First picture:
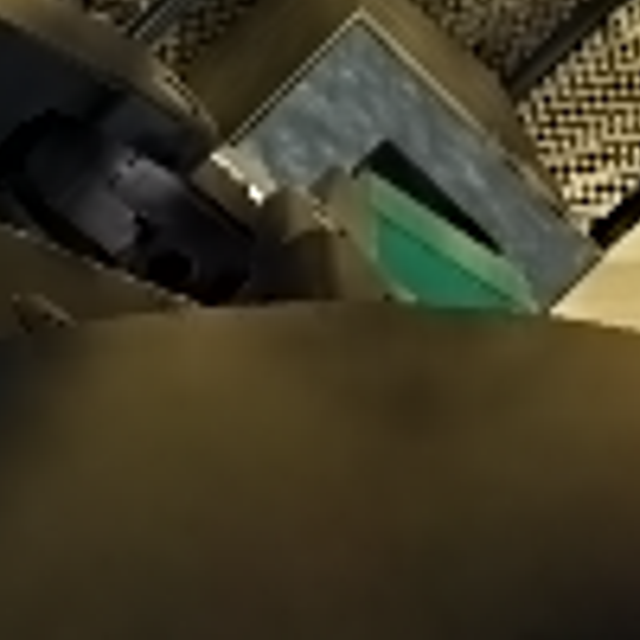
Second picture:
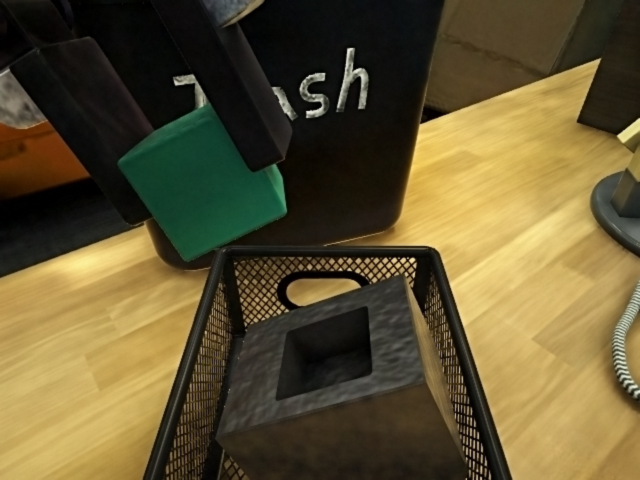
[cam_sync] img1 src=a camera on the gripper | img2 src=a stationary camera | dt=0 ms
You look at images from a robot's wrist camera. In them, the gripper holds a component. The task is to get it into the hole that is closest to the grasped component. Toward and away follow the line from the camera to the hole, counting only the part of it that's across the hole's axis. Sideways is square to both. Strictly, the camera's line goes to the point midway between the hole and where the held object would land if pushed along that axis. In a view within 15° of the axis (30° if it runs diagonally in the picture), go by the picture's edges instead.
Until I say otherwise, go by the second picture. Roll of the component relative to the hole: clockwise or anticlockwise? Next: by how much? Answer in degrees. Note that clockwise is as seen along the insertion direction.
Anticlockwise, 10 deg

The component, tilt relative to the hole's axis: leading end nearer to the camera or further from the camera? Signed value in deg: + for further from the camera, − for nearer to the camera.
0

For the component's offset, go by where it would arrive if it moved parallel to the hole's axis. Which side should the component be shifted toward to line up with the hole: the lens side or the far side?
the lens side

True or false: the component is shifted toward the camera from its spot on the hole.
False
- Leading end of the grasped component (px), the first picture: (390,296)
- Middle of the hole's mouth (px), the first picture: (387,253)
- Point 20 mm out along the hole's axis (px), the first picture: (388,281)
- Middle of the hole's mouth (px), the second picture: (324,350)
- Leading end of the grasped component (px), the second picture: (239,217)
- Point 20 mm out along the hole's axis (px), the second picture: (292,297)
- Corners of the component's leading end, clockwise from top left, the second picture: (200,219), (284,179), (288,215), (184,264)
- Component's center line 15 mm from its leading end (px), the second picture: (206,164)
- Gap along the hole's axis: 44.6 mm
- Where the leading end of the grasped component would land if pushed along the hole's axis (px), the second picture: (316,345)
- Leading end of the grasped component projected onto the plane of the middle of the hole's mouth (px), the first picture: (388,229)
